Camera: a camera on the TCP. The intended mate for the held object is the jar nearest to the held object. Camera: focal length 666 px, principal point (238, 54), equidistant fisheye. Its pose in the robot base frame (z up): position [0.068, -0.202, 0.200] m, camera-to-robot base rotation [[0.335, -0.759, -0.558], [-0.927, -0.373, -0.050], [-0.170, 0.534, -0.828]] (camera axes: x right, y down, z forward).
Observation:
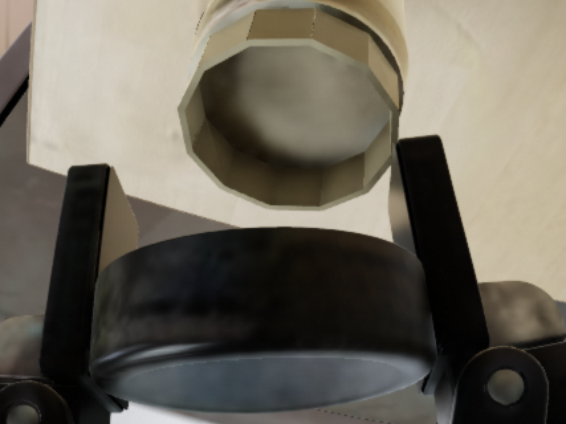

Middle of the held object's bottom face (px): (260, 290)
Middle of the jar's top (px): (287, 133)
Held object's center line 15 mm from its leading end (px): (264, 387)
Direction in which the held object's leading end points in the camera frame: [-0.03, -0.75, 0.66]
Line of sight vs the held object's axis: 69°
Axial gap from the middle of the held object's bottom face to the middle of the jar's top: 37 mm
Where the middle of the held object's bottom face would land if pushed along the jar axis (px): (288, 135)
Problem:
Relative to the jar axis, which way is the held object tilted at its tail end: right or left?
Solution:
Right
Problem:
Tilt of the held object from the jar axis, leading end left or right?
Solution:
Left
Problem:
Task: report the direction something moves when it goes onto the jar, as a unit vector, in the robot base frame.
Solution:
[0.00, 0.00, -1.00]
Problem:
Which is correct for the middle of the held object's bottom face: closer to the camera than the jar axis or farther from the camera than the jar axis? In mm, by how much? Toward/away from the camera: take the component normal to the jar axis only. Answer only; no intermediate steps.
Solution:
0 mm
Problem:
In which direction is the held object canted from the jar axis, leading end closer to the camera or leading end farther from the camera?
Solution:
Closer
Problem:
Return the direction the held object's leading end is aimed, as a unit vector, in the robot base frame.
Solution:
[0.20, 0.27, -0.94]
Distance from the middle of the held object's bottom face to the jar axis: 0 mm
